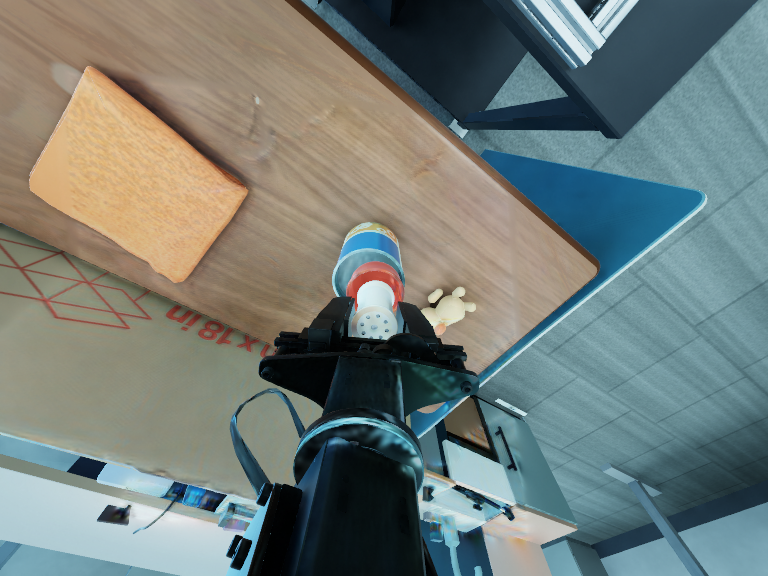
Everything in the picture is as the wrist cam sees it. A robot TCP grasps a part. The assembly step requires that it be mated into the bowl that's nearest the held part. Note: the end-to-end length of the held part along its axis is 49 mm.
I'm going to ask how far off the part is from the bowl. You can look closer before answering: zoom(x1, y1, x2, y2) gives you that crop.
zoom(300, 270, 420, 390)
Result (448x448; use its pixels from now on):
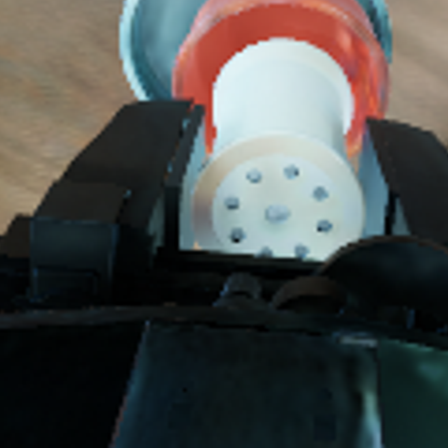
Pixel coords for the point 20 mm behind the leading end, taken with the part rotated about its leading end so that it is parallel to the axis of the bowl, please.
(280, 160)
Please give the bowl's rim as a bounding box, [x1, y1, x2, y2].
[182, 4, 379, 172]
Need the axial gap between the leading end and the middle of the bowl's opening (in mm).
5.4
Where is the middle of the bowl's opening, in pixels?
(281, 92)
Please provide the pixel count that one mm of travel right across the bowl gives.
4.7
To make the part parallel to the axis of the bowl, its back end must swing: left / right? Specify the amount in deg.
0°
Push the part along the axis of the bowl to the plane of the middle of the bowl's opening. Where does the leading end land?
(283, 91)
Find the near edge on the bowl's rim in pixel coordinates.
(284, 4)
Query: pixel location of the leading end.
(282, 105)
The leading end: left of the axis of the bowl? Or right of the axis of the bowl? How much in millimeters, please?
0.4 mm right
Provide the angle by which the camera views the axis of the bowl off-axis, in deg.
32
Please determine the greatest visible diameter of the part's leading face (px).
140
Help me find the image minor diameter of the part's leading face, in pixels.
129
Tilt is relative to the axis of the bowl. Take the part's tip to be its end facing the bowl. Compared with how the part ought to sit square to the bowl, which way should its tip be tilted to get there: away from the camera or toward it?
Toward it
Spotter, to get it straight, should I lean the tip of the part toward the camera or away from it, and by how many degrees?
Toward the camera, 11°
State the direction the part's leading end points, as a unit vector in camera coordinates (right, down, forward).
[-0.01, -0.33, 0.94]
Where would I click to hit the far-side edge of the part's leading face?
(280, 168)
